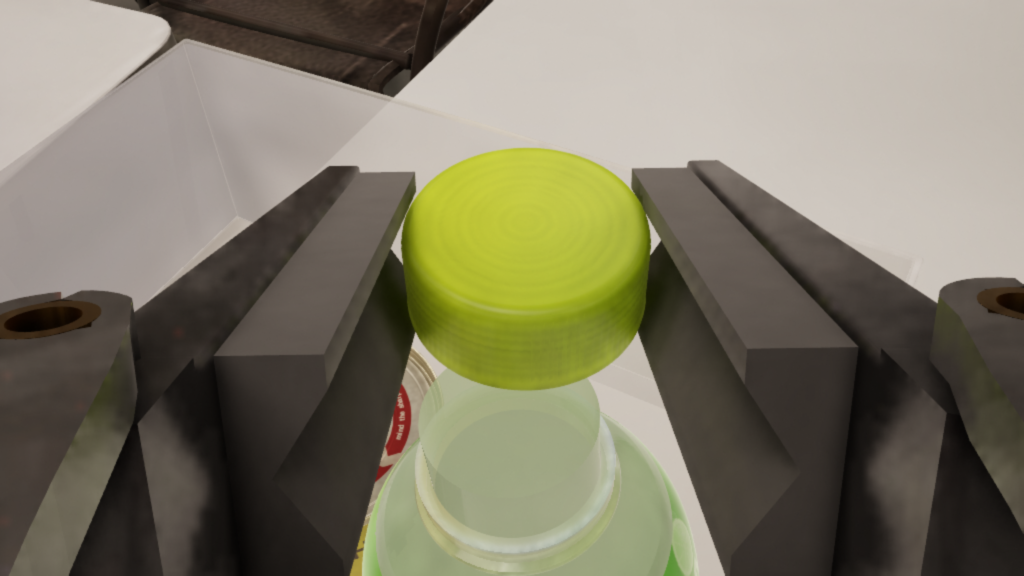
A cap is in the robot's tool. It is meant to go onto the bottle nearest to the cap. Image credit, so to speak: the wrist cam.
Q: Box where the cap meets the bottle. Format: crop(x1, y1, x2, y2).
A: crop(330, 126, 780, 576)
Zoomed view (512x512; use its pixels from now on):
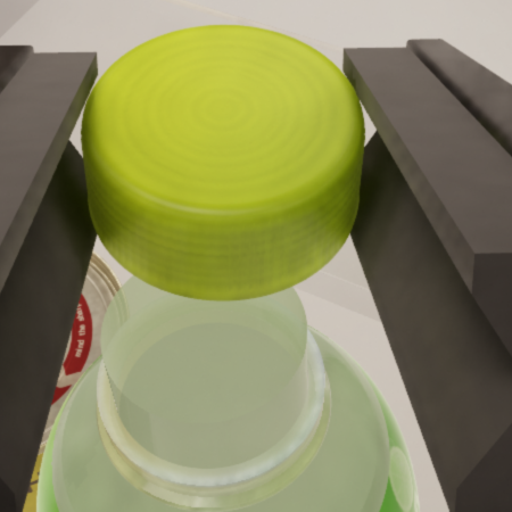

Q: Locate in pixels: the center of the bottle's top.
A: (203, 329)

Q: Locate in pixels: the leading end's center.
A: (223, 191)

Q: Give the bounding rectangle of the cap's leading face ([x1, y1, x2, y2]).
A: [88, 99, 358, 301]

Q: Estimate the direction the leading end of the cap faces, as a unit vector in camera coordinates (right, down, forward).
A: [0.02, 0.67, 0.74]

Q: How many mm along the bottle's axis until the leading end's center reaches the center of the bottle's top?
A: 18.7 mm

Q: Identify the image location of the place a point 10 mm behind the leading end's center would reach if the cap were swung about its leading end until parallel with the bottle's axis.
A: (217, 129)

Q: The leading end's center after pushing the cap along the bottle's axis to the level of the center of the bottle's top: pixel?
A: (232, 288)

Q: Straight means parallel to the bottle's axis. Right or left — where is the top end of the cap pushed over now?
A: It is pushed over to the right.

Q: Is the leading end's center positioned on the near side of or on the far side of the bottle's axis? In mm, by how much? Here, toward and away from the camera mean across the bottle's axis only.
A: Far side, 5.8 mm
